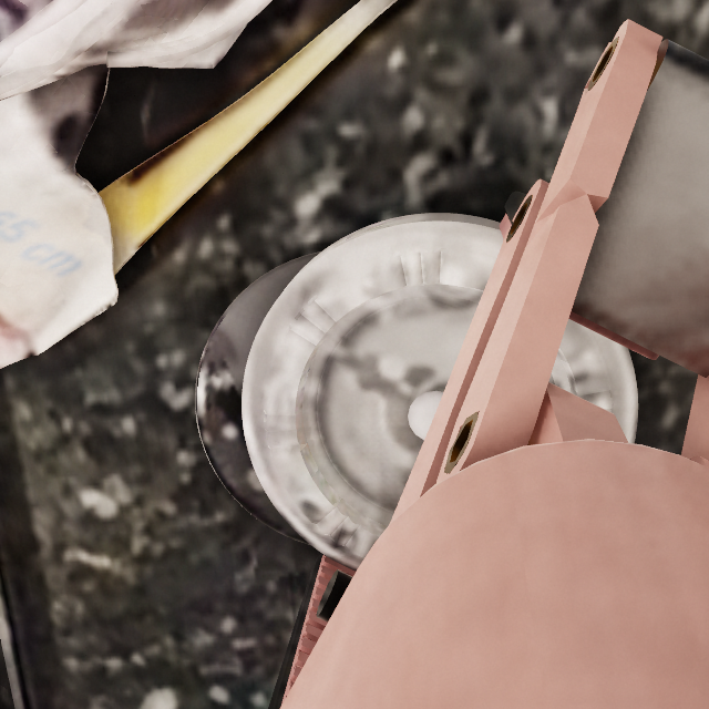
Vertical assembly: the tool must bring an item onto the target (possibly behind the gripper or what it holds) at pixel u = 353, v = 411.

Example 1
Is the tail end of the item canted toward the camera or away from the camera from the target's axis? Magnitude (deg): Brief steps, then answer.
If it were straight, the item would be seen about 19° from end-on
It's seen about 20° from end-on
Its tail end leans 20 - 19 = 1° away from the camera, so its leading end points toward the camera
So: away, 1 degree

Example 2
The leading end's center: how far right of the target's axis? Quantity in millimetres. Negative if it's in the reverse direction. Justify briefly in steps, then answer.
Leading end at (435, 398), target at (353, 411)
Gap along the axis ≈ 4.6 mm
Pushed straight on, it lands at (434, 391)
Its miss has a component of 81.9 px right
Scale that way ≈ 4.63 px/mm
Offset = 81.9 / 4.63 = 17.7 mm
So: 17.7

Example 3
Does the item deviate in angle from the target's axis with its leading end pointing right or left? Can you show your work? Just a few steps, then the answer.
Leading end at (435, 398)
10 mm back along its center line: (435, 415)
If it were straight, that would be at (438, 414)
The difference has a component of 3.4 px left
At about 5.05 px/mm, that's 3.4 / 5.05 = 0.7 mm
Its tail end leans asin(0.7 / 10) = 4° that way, so its leading end points right
So: right

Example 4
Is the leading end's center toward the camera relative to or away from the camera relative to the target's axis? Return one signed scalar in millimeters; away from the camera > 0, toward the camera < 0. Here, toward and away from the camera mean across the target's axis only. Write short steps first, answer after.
Leading end at (435, 398), target at (353, 411)
Gap along the axis ≈ 4.6 mm
Pushed straight on, it lands at (434, 391)
Its miss has a component of 16.6 px toward the camera
Scale that way ≈ 4.38 px/mm
Offset = 16.6 / 4.38 = 3.8 mm
So: -3.8

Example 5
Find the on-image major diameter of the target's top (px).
317 px

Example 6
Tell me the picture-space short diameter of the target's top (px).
298 px

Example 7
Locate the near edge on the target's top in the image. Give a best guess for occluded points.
(343, 253)

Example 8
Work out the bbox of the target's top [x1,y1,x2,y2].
[195, 254, 512, 553]

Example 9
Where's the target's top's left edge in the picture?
(195, 419)

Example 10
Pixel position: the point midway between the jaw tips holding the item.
(450, 397)

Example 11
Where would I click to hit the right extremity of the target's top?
(513, 403)

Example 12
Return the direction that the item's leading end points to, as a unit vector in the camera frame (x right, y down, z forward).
[0.09, -0.30, 0.95]
